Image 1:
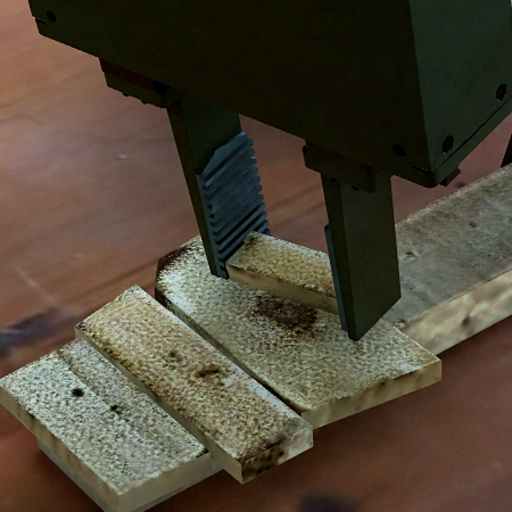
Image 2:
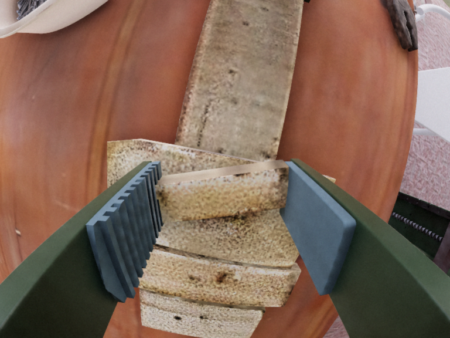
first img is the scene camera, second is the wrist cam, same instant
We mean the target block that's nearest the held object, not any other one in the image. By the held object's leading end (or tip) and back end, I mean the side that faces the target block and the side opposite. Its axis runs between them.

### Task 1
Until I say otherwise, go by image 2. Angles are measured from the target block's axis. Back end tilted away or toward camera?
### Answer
away
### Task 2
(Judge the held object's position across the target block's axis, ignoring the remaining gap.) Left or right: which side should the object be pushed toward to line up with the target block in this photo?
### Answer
left
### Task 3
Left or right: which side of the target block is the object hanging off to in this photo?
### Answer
right
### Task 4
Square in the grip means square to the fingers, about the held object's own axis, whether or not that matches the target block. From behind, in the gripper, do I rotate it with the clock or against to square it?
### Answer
with
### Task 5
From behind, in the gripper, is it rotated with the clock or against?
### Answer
against
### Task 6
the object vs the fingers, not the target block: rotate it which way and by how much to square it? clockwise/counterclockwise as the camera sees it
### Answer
clockwise, 7°
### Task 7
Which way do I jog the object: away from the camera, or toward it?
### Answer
away
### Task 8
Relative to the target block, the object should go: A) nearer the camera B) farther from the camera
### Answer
B
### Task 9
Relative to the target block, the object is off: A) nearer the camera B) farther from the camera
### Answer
A
